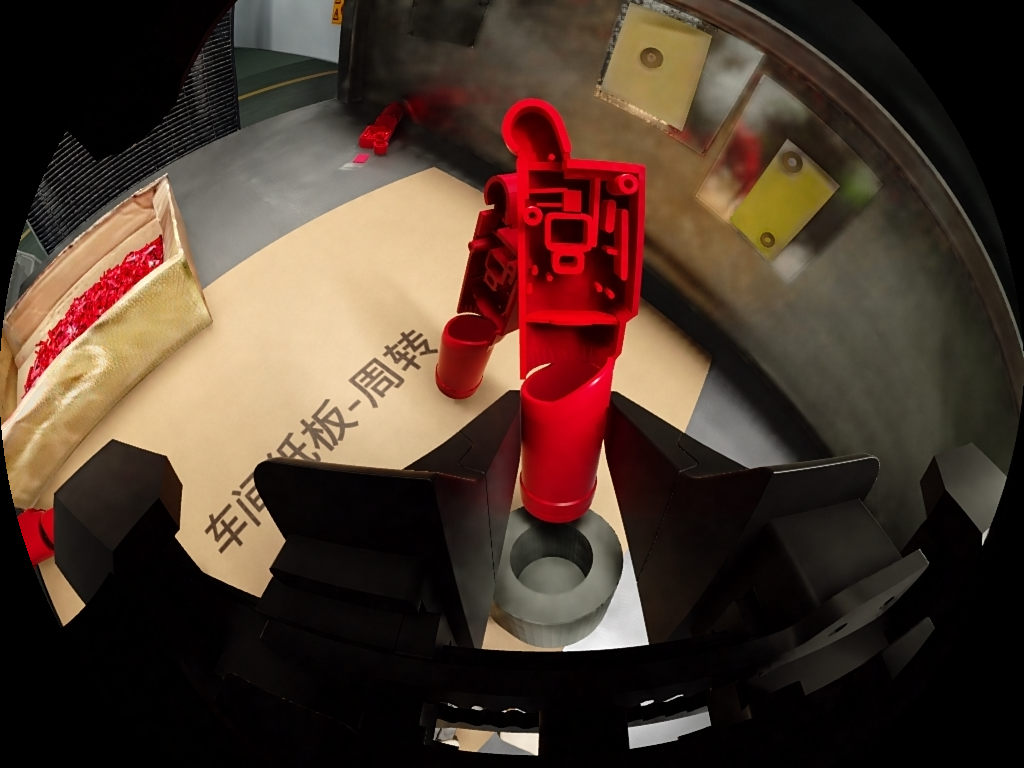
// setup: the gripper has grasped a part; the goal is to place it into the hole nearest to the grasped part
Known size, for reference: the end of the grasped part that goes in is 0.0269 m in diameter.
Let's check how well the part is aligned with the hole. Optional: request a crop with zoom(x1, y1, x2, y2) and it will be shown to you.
zoom(260, 110, 830, 680)
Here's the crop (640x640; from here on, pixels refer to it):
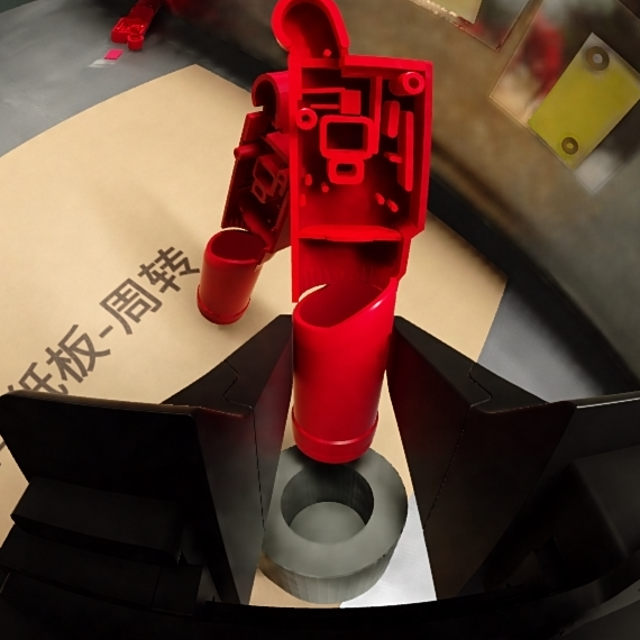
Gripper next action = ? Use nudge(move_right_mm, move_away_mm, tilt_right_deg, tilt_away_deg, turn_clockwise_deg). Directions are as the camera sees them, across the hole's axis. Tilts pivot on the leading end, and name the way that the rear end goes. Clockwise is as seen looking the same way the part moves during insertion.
nudge(-1.9, -19.3, -4, -6, 0)
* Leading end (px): (333, 433)
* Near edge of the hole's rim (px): (326, 543)
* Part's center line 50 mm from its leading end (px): (343, 294)
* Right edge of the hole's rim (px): (374, 500)
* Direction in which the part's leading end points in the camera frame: [0.02, 0.87, 0.49]
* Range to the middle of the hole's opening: 12.9 cm
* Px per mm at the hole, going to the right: 3.2
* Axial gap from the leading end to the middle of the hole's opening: 10.9 mm
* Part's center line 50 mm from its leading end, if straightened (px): (331, 306)
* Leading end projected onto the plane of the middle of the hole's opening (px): (333, 451)
